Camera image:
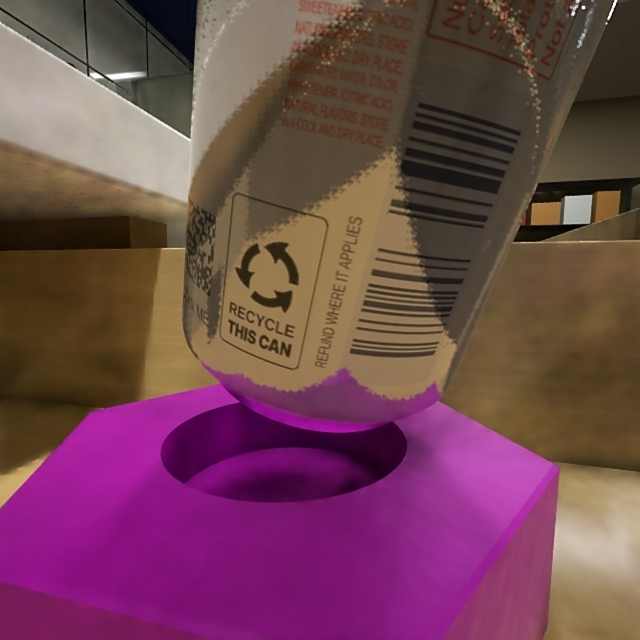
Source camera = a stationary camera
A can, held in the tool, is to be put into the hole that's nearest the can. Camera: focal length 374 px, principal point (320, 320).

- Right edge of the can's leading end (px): (411, 375)
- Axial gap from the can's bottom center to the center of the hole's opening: 19.6 mm
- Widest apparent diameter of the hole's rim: 246 px
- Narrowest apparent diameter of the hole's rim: 105 px
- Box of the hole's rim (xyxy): [161, 397, 407, 502]

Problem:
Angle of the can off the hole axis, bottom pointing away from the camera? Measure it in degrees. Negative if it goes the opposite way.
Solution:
+20

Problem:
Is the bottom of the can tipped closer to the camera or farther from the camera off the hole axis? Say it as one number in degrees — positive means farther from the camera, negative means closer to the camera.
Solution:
+20
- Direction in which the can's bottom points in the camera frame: [-0.20, 0.88, 0.42]
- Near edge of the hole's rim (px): (281, 502)

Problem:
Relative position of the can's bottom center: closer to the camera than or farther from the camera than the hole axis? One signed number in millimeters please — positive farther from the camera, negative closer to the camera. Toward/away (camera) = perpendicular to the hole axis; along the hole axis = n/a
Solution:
-6.0
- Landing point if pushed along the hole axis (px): (313, 443)
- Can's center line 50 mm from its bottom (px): (369, 118)

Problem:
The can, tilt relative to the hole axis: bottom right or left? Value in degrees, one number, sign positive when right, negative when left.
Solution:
-10

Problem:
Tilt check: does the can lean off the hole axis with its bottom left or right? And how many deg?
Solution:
Left, 10°
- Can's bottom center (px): (314, 361)
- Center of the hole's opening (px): (287, 433)
